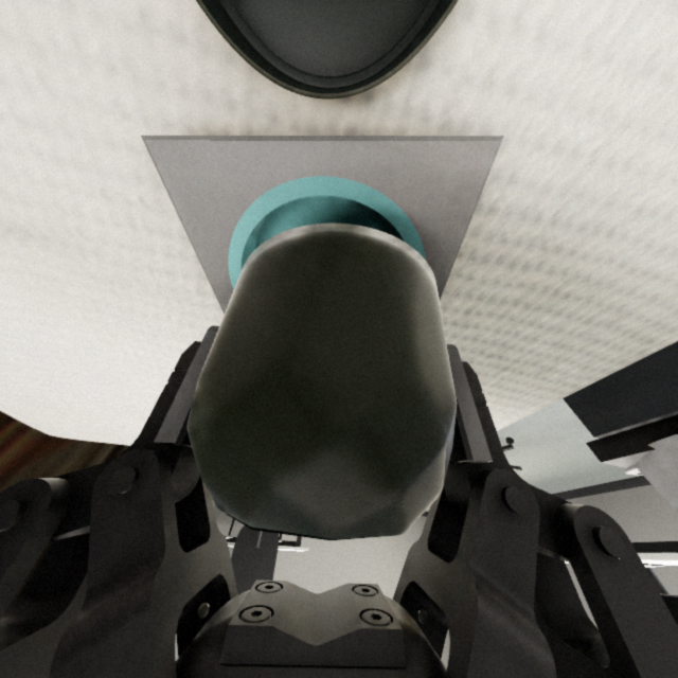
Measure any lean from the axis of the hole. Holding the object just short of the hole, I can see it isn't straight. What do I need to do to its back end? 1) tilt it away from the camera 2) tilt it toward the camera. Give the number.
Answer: 2

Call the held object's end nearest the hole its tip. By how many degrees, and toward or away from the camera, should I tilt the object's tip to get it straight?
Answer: 16.2 degrees, away from the camera.

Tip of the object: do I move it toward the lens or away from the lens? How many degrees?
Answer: Away from the lens, 16.2°

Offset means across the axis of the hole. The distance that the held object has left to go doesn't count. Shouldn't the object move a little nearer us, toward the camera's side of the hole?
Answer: No

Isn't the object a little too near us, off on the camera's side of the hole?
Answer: Yes

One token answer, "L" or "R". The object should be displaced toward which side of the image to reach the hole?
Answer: L

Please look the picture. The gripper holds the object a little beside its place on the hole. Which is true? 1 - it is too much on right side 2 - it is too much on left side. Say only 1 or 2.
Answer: 1
